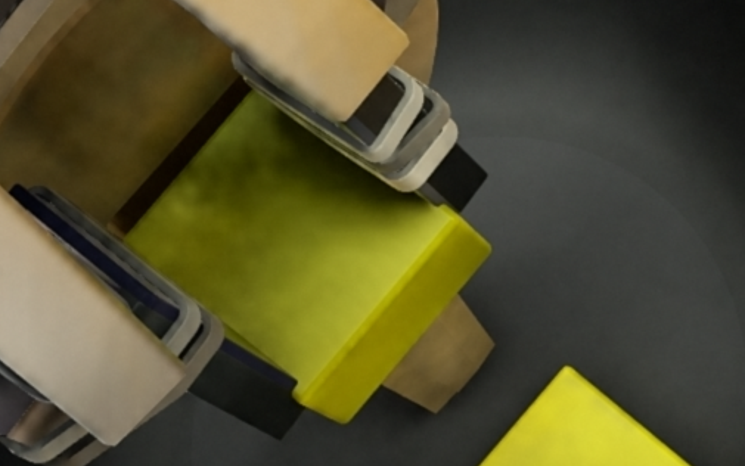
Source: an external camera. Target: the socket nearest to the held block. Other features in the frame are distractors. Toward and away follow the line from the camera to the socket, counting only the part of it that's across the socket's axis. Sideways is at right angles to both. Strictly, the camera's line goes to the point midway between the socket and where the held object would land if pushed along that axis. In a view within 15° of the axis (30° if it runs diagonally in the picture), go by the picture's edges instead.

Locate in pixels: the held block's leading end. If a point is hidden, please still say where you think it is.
(220, 168)

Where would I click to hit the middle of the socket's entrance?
(214, 162)

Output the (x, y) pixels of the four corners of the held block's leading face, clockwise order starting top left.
(272, 61), (316, 101), (171, 271), (117, 240)

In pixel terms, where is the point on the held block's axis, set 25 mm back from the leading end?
(372, 300)

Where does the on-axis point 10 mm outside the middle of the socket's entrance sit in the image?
(269, 209)

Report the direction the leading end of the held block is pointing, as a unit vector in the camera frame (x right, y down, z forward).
[-0.74, -0.59, 0.33]

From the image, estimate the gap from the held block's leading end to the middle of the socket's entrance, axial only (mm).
2.2 mm

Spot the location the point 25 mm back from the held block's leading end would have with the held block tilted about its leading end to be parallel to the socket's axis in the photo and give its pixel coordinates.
(363, 292)

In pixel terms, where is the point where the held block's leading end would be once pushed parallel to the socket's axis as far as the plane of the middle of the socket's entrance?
(208, 158)

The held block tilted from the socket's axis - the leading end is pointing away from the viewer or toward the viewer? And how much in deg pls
Toward, 7°

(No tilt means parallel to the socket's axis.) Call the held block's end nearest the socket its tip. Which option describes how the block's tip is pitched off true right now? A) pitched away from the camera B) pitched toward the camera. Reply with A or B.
B

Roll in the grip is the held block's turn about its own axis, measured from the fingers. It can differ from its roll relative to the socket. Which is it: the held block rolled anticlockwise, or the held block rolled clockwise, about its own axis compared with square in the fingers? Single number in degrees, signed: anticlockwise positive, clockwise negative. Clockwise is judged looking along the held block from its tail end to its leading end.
0

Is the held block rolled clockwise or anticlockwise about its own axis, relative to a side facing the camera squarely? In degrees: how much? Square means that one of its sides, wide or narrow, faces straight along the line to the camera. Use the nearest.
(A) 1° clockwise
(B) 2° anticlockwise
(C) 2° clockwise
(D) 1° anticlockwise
B

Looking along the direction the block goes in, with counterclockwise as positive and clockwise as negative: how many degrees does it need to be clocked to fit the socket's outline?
-2°

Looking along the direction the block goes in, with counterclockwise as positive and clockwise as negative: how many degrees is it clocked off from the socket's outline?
2°

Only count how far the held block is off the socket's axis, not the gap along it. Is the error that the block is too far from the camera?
No

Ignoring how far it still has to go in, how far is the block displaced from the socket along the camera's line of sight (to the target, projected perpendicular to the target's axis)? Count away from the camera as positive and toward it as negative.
-1.5 mm
